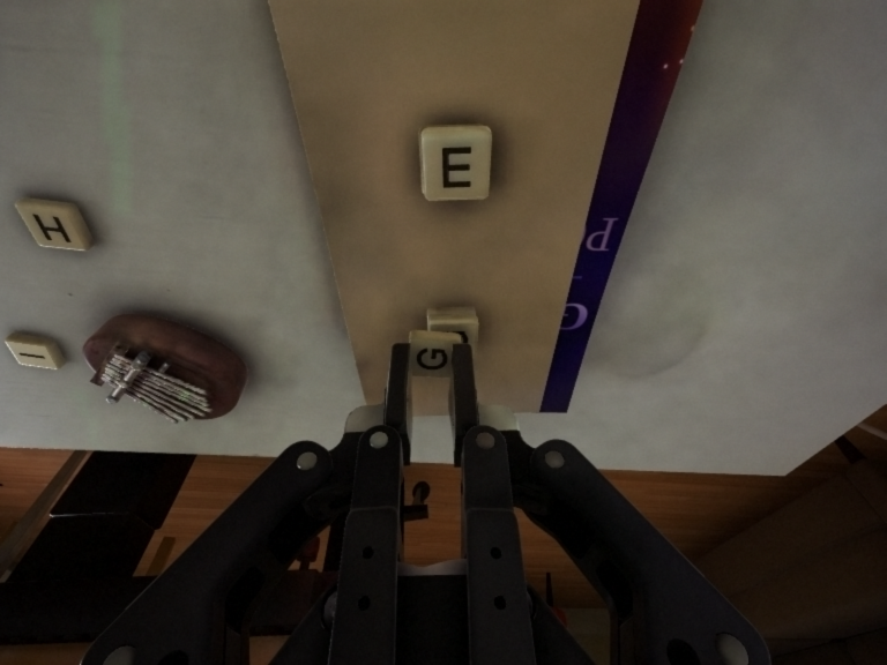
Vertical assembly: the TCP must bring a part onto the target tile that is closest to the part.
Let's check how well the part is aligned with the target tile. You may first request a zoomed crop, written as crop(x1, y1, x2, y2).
crop(360, 290, 510, 440)
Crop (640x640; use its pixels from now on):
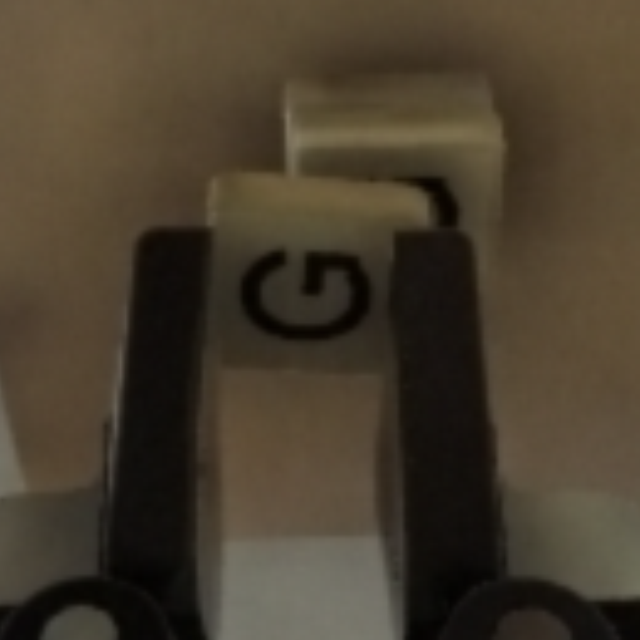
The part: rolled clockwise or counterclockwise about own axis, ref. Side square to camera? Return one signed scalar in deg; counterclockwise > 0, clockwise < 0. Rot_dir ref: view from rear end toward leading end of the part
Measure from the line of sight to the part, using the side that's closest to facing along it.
-6
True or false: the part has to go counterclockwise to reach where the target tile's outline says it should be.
True.
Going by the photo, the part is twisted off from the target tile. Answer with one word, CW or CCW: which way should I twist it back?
CCW
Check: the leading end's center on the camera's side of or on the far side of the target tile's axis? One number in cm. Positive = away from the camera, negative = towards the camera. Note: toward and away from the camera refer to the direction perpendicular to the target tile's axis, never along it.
-0.08
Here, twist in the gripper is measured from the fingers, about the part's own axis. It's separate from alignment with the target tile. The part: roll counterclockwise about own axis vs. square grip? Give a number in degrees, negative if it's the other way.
-6
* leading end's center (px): [311, 261]
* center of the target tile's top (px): [398, 222]
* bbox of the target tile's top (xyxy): [291, 141, 507, 296]
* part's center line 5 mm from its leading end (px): [311, 296]
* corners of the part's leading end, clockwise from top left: [211, 167], [430, 184], [402, 348], [199, 334]
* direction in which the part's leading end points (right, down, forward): [-0.02, -0.58, 0.81]
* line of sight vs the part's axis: 39°
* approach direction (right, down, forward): [-0.02, -0.67, 0.74]
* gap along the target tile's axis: 0.56 cm
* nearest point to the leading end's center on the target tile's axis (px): [401, 264]
